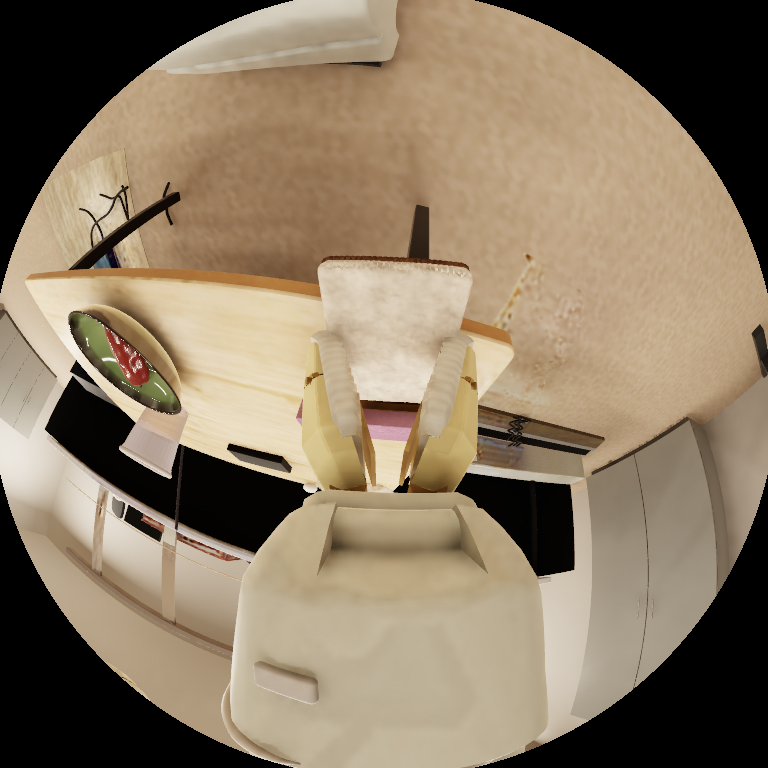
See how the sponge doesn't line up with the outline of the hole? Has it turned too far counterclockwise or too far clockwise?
counterclockwise
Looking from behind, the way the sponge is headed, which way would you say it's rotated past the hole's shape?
Counterclockwise.
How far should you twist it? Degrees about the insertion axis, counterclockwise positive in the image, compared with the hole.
-6
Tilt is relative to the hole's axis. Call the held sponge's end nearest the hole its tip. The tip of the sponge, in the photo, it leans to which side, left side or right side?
left
